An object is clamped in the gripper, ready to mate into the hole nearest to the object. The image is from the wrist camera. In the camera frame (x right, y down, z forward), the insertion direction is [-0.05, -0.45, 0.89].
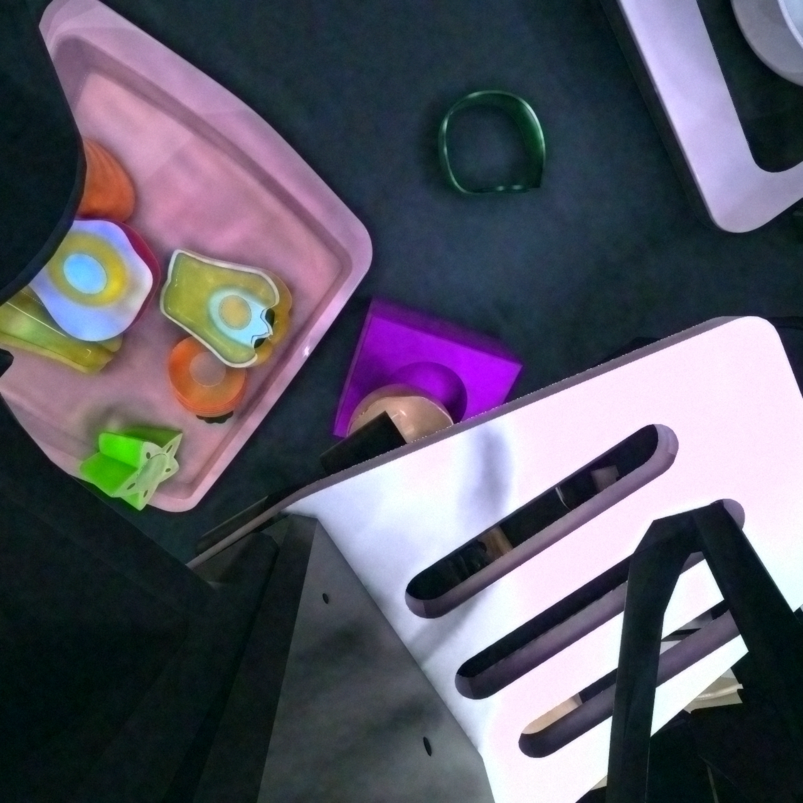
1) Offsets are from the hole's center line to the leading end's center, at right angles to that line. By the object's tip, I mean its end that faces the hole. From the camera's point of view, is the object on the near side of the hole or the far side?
The near side.

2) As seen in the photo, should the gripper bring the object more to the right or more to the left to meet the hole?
It should bring it more to the right.

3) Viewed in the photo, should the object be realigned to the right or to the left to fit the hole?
Right

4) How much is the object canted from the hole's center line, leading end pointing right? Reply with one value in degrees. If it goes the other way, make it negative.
-1
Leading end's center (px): [396, 409]
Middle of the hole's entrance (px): [422, 403]
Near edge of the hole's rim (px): [417, 362]
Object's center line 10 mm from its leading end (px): [398, 420]
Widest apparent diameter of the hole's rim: 90 px
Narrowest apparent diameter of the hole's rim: 79 px
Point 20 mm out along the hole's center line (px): [427, 423]
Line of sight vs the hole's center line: 28°
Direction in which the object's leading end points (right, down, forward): [-0.08, -0.47, 0.88]
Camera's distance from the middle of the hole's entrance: 19.5 cm
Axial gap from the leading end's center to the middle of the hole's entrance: 0.010 m
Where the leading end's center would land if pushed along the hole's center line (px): [396, 399]
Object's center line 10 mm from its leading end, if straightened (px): [397, 420]
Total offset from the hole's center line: 0.014 m
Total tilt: 2°
